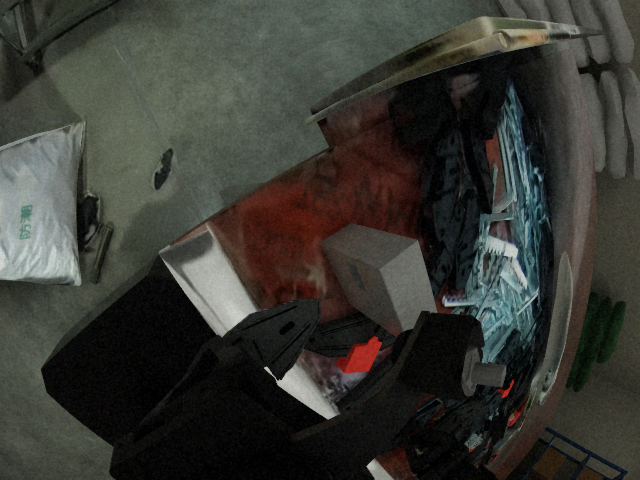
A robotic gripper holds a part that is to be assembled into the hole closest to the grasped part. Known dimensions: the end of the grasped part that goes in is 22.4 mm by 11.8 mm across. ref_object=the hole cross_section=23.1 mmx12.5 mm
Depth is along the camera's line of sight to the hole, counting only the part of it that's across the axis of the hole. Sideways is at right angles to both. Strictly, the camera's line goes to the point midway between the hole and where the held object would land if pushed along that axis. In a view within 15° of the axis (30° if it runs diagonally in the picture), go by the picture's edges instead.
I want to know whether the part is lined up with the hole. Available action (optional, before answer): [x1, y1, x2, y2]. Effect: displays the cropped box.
[210, 220, 400, 410]
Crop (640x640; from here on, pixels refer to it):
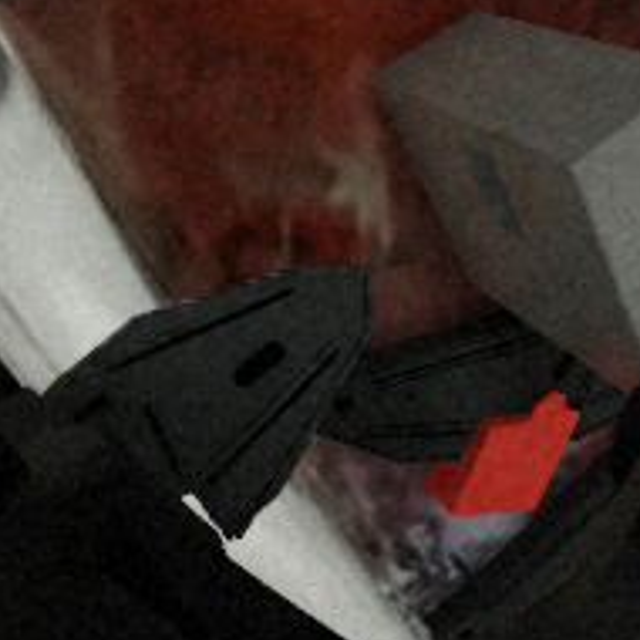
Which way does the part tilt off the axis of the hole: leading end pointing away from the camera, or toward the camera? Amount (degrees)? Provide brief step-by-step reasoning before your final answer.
If it were straight, the part would be seen about 81° from end-on
It's seen about 73° from end-on
Its tail end leans 81 - 73 = 8° toward the camera, so its leading end points away from the camera
=> Away, 8°
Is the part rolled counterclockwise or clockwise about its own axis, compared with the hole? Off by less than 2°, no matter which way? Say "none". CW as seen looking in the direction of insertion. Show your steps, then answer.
Across its leading end, its midline runs from (354, 262) to (369, 280)
Matched to the hole, that would run from (356, 263) to (367, 280)
So it's rolled about 21° counterclockwise
=> Counterclockwise
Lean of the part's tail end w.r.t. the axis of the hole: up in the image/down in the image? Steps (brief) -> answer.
Leading end at (362, 271)
50 mm back along its center line: (175, 434)
If it were straight, that would be at (156, 407)
The difference has a component of 32.4 px down in the image
At about 5.12 px/mm, that's 32.4 / 5.12 = 6.3 mm
Its tail end leans asin(6.3 / 50) = 7° that way, so its leading end points up in the image
=> Down
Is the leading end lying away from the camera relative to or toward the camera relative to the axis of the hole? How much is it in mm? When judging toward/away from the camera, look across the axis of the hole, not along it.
Away, 4.4 mm
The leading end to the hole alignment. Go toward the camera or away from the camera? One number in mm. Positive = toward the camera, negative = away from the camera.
4.4
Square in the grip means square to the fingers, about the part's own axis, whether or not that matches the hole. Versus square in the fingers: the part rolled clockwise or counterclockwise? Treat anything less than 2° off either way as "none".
Counterclockwise
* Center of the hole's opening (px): (493, 190)
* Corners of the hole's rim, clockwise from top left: (457, 138), (489, 154), (528, 242), (496, 223)
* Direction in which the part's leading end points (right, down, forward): [0.71, -0.57, 0.42]
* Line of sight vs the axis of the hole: 72°
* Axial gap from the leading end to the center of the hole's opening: 31.5 mm
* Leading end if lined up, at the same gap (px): (369, 276)
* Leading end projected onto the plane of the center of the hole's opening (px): (483, 187)
